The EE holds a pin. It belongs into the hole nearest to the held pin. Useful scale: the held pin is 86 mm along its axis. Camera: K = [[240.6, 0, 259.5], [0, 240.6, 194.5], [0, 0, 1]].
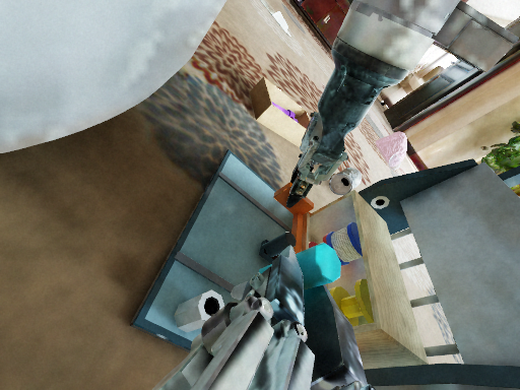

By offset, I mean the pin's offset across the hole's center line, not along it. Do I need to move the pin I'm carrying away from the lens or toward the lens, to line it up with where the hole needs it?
I need to move it toward the lens.
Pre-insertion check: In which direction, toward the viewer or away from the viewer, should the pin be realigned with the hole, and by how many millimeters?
Toward the viewer, 3 mm
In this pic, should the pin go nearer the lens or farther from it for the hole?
Nearer
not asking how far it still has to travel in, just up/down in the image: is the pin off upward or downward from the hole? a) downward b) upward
b
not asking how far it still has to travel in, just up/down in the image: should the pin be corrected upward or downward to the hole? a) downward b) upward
a
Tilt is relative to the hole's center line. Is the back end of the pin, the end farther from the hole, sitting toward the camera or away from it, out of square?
Toward the camera
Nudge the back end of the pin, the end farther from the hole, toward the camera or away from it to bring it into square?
Away from it
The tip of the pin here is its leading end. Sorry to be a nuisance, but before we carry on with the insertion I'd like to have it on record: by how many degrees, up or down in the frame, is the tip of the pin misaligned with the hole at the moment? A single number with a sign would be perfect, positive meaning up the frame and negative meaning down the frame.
+2°
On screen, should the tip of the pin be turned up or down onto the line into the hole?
down
